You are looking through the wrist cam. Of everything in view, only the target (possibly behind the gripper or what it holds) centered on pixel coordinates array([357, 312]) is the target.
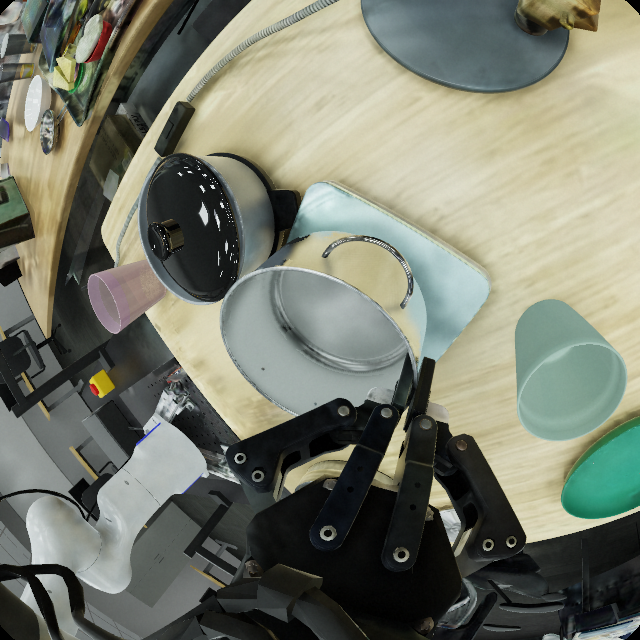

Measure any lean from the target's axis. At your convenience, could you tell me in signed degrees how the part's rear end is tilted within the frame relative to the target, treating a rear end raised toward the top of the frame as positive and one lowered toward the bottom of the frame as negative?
-10°

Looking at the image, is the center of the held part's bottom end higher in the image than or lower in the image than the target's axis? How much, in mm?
Higher, 13 mm

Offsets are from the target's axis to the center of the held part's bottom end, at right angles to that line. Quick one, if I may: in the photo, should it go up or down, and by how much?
Down, 13 mm

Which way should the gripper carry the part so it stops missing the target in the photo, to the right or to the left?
It should carry it to the right.

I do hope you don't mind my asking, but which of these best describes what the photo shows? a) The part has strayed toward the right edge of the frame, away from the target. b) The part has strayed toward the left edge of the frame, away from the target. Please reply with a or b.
b

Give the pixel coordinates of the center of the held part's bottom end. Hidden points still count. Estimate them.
(343, 306)

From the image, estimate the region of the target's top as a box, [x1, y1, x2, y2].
[254, 175, 498, 416]

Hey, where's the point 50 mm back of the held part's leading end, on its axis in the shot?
(314, 356)

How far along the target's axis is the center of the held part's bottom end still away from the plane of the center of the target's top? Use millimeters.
21 mm

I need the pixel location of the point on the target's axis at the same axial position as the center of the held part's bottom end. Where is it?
(348, 324)

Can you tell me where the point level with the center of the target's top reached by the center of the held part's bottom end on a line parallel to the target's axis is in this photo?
(353, 295)

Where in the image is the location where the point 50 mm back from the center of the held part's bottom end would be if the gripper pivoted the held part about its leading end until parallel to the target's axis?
(313, 343)
